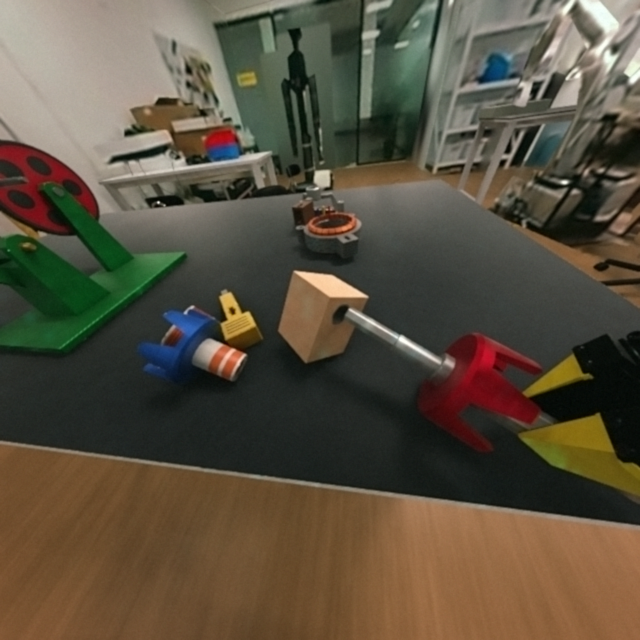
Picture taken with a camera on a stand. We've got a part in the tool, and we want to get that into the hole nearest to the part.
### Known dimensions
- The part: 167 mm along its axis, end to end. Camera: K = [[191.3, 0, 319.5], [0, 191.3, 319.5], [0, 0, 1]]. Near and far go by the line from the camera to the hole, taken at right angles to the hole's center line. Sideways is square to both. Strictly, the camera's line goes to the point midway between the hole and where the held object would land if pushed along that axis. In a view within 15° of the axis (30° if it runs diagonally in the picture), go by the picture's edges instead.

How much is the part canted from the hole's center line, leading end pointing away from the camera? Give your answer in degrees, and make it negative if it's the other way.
-20
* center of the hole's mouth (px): [340, 314]
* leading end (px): [347, 313]
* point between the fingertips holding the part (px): [516, 432]
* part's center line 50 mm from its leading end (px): [412, 352]
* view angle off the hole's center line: 57°
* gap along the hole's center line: 4.4 mm
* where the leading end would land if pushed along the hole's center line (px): [343, 310]
